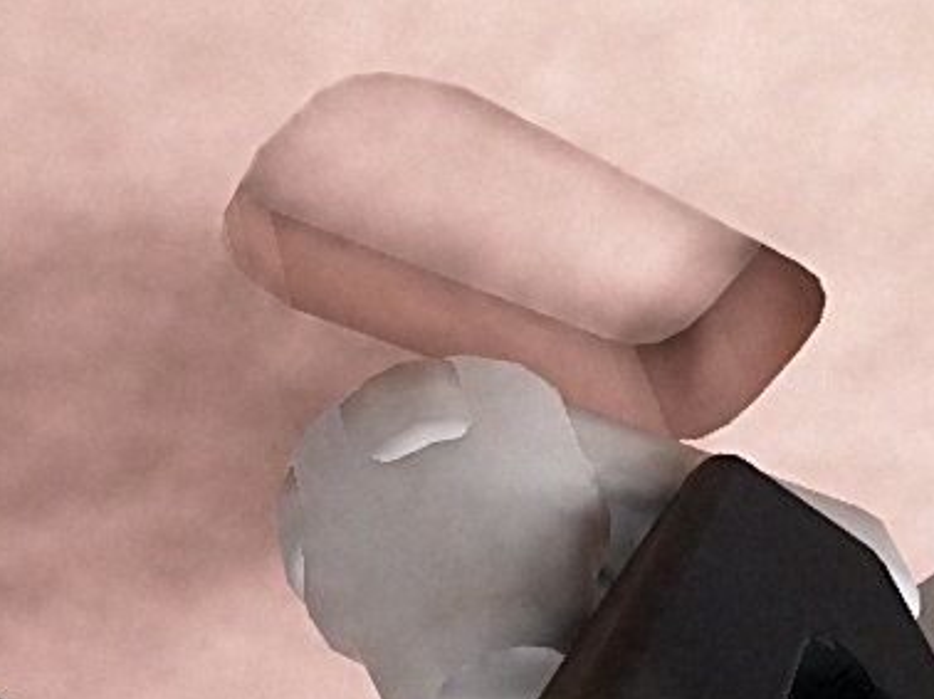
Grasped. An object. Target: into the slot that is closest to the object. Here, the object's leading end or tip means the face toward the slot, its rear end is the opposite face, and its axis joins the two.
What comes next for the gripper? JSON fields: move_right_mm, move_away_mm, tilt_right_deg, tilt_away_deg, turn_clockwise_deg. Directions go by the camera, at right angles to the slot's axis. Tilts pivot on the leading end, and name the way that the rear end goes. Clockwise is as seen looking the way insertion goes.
{"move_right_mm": 2.2, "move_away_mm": -3.4, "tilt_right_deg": -1, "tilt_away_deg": -2, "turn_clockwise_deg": 0}

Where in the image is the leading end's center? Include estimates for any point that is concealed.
[590, 511]

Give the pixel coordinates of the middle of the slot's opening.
[536, 269]

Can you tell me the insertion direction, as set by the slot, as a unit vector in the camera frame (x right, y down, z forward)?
[-0.24, -0.50, 0.83]

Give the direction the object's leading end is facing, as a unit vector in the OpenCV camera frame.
[-0.27, -0.51, 0.81]

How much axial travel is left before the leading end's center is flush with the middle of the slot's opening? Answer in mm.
20.0 mm

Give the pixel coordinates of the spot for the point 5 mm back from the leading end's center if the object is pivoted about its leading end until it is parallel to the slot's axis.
[610, 568]

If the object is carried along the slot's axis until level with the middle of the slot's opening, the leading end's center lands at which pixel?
[519, 312]
